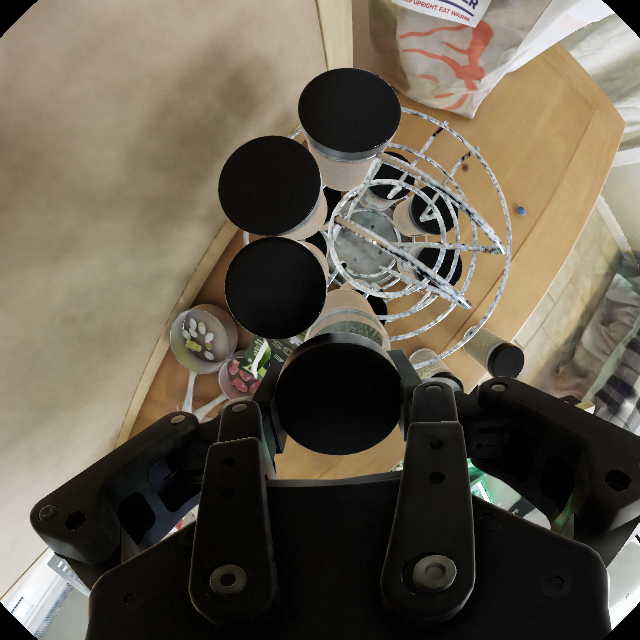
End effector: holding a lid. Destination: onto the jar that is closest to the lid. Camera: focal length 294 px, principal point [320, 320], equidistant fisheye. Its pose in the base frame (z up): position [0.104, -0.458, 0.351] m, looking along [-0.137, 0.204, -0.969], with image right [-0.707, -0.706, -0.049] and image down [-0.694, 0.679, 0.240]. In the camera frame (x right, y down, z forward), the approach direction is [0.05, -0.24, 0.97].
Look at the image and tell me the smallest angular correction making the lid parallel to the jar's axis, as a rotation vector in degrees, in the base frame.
[-1, 1, 0]
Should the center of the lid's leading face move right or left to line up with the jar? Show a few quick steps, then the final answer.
Leading end at [338, 389], jar at [346, 352]
Gap along the axis ≈ 38.2 mm
Pushed straight on, it lands at [337, 353]
Its miss has a component of 9.0 px left
Scale that way ≈ 2.04 px/mm
Offset = 9.0 / 2.04 = 4.4 mm
=> Right
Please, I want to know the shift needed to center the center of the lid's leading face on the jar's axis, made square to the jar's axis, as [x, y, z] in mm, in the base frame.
[-2.9, -3.4, 0.0]
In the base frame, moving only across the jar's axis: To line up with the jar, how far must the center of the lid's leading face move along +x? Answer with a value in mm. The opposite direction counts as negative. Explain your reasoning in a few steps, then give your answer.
Move right ≈ 4.4 mm, along [-0.64, -0.77, 0.00]
Move farther from the camera ≈ 0.0 mm, along [-0.77, 0.64, 0.00]
x: 4.4 × -0.64 + 0.0 × -0.77 = -2.8 mm
=> -2.8
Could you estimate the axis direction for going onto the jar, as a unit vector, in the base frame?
[0.00, 0.00, -1.00]
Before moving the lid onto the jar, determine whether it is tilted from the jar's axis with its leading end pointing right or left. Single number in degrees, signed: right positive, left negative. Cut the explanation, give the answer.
-1
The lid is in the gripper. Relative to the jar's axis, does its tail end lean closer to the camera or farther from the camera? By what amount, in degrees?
0°
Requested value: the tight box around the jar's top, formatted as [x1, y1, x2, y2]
[303, 309, 390, 391]
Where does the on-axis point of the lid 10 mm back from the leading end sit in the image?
[339, 402]
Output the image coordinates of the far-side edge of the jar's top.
[349, 392]
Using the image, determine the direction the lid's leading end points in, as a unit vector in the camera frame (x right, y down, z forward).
[0.03, -0.24, 0.97]
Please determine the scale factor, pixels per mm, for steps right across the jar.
2.0
